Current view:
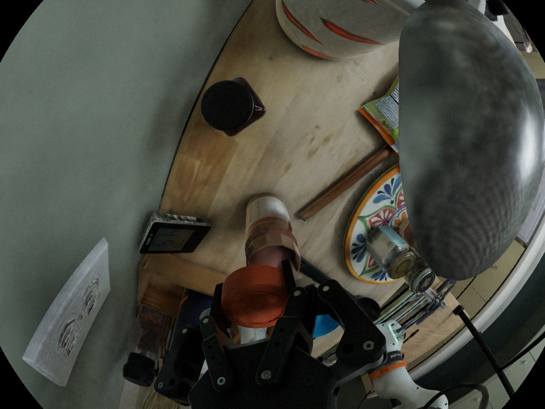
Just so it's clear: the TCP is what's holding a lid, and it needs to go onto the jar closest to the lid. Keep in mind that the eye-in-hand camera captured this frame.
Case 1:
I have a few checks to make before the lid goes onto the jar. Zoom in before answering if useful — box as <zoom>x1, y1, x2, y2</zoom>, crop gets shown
<zoom>180, 220, 330, 370</zoom>
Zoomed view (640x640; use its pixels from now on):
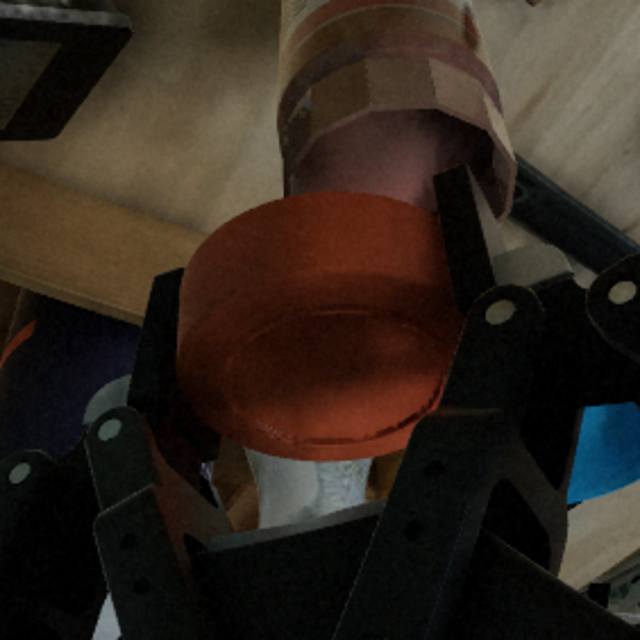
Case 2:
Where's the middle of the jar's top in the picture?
[400, 196]
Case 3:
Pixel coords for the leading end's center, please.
[330, 302]
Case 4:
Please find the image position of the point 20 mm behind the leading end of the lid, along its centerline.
[336, 381]
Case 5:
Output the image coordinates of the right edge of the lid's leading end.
[479, 285]
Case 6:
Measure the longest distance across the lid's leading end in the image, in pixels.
298 px
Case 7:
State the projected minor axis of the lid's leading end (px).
202 px
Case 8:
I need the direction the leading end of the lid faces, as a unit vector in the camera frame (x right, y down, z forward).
[-0.11, -0.39, 0.92]
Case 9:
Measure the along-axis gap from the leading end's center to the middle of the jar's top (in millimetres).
27.3 mm
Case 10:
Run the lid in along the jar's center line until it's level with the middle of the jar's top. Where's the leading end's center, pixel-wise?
[325, 207]
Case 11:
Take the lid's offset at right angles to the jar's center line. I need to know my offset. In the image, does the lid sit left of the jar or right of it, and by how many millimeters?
Left of it, 16.3 mm
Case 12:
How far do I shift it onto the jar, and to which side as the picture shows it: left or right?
16.3 mm to the right
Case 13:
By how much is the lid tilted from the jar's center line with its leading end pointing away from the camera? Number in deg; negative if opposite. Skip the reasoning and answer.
3
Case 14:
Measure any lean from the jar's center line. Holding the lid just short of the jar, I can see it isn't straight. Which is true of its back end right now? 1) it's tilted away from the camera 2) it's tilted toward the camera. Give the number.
2
